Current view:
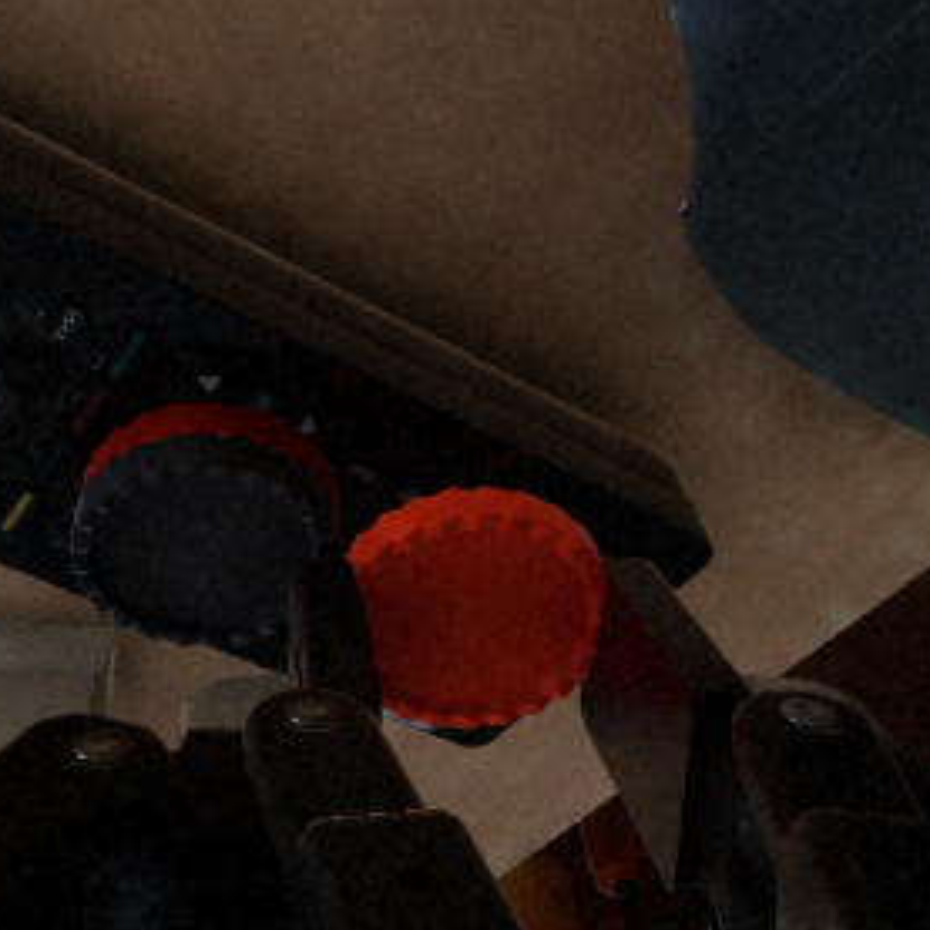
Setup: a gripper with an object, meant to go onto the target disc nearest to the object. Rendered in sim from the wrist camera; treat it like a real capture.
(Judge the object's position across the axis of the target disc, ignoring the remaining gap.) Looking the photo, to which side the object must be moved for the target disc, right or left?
Left
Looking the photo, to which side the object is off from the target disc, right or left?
Right
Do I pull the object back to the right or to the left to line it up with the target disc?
left
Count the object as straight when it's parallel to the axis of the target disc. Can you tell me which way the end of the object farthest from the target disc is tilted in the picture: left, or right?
Right
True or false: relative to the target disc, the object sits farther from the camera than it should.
True
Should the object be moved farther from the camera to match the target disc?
No
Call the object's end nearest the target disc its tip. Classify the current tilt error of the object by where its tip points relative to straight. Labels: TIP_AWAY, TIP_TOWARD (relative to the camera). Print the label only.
TIP_AWAY
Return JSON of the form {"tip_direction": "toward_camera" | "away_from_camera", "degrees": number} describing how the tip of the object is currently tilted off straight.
{"tip_direction": "away_from_camera", "degrees": 8}
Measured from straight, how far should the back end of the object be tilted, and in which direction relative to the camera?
8°, away from the camera
